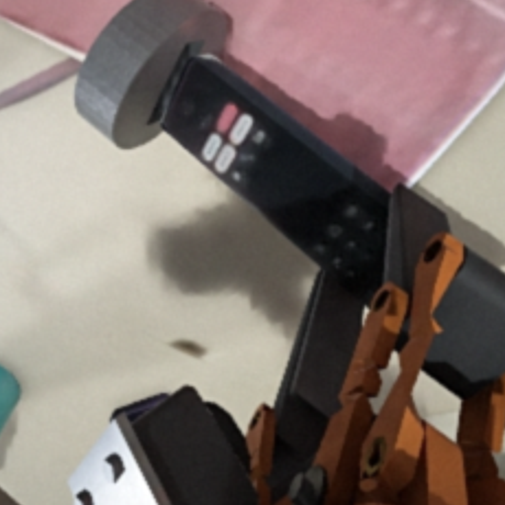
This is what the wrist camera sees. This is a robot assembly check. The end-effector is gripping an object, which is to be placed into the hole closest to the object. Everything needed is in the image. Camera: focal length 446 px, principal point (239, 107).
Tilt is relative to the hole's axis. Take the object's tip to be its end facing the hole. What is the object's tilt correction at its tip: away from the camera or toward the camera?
The tip needs 3° toward the camera.
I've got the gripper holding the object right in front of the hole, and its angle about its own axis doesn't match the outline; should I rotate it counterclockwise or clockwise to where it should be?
Rotate it 7° clockwise.
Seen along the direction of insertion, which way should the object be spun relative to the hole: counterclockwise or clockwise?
It should be spun clockwise.
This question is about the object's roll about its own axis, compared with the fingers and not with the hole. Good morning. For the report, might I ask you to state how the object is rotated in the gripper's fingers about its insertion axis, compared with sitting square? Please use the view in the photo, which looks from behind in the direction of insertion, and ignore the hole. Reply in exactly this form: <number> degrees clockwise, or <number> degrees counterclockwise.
6 degrees counterclockwise
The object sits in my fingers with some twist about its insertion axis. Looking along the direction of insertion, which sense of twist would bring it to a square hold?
Clockwise
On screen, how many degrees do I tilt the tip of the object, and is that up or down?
2°, down
